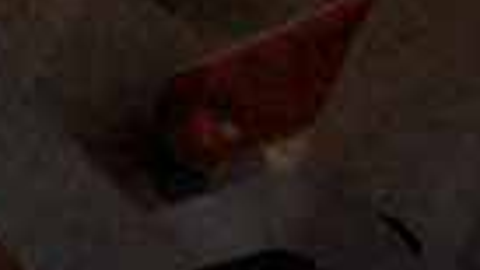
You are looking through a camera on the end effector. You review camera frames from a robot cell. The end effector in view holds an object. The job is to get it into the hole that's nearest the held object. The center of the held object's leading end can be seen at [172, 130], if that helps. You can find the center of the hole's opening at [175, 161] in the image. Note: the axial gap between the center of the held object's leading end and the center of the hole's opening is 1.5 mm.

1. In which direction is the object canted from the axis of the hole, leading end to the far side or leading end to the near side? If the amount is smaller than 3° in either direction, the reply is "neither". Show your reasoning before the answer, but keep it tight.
If it were straight, the object would be seen about 57° from end-on
It's seen about 49° from end-on
Its rear end leans 57 - 49 = 8° to the near side, so its leading end points to the far side
Final answer: Far side
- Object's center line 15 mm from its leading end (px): [247, 98]
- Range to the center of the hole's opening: 17.6 cm
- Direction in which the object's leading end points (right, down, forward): [-0.70, 0.43, 0.57]
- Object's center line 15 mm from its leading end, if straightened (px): [255, 95]
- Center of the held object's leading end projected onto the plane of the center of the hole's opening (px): [164, 133]
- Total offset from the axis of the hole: 4.2 mm
